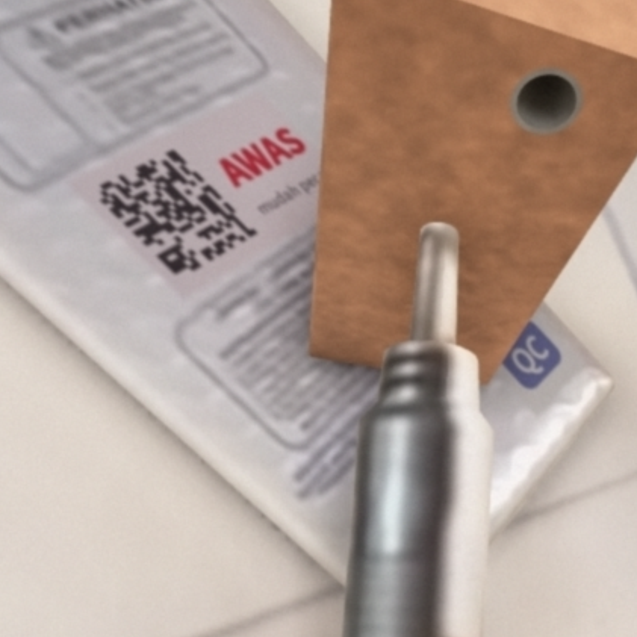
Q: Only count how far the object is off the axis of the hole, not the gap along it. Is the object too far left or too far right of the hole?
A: left
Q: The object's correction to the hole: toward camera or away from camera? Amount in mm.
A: Toward camera, 12 mm.
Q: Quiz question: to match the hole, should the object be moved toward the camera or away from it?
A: Toward it
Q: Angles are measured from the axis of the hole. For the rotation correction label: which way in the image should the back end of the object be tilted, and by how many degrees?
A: Right, 2.1°
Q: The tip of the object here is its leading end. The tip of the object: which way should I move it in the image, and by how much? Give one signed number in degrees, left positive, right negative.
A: 2.1°
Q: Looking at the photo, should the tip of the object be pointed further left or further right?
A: It should be pointed further left.
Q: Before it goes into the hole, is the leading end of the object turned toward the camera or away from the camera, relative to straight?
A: toward
